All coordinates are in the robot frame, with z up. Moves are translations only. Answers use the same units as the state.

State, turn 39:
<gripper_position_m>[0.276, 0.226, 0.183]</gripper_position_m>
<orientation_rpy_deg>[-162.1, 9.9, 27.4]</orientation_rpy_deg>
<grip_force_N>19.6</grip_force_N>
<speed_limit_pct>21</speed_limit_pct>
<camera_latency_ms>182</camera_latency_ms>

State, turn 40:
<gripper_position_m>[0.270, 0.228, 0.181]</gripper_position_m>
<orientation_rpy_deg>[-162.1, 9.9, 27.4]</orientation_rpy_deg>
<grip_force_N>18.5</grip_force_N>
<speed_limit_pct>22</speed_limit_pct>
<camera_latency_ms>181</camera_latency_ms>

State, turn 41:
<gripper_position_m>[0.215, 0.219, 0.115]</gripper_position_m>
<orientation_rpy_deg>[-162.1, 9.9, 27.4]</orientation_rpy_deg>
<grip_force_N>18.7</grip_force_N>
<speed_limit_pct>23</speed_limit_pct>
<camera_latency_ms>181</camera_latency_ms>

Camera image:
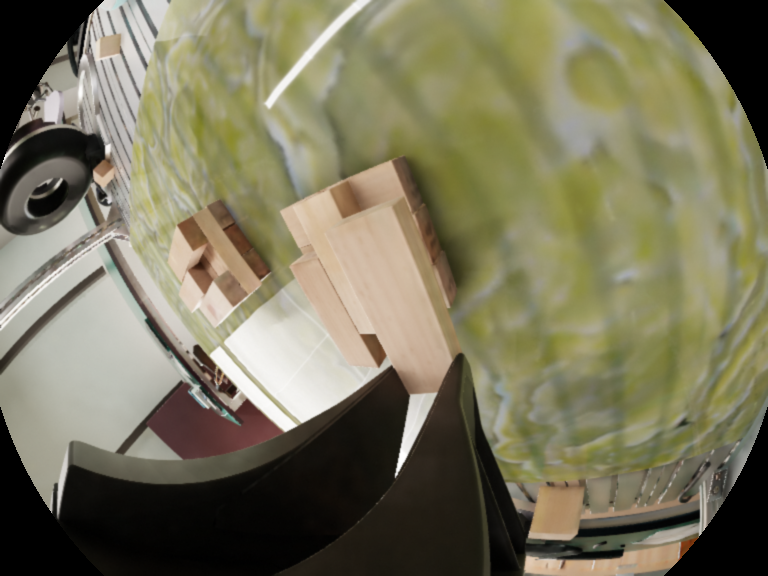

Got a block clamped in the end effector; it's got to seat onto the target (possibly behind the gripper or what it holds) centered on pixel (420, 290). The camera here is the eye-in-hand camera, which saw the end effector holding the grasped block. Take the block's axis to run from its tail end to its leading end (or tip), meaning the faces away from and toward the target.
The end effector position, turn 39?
[0.276, 0.226, 0.183]
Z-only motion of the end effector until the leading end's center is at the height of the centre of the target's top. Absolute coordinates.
[0.215, 0.219, 0.090]
